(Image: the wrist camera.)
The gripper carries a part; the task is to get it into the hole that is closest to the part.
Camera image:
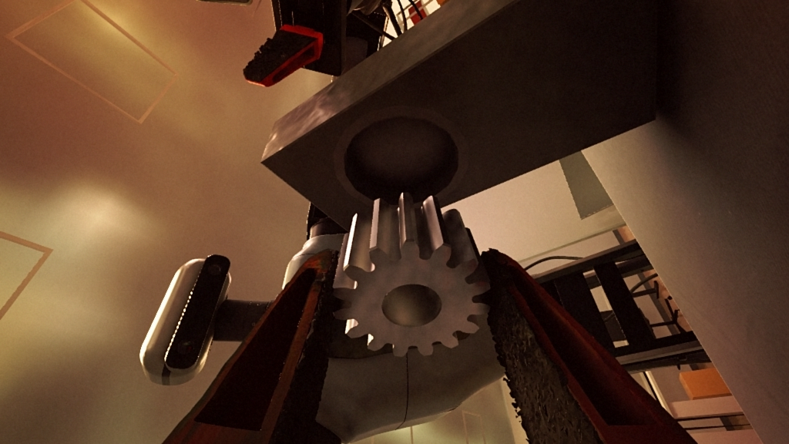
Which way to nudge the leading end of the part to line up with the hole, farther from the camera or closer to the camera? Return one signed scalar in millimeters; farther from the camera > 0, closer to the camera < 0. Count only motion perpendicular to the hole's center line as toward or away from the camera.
-0.7
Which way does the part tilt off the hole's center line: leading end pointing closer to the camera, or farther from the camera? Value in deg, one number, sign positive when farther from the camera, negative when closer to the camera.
20
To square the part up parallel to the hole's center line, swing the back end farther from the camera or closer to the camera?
farther
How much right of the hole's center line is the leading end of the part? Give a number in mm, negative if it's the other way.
0.4
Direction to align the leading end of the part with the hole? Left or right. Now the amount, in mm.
0.4 mm left
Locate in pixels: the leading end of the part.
(407, 249)
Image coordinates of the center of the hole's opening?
(401, 166)
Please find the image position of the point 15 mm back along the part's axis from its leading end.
(409, 280)
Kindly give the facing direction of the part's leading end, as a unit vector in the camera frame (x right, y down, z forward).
[-0.01, -0.52, 0.86]
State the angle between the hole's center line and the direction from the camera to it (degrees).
41
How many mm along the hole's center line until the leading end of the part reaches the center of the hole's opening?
40.1 mm
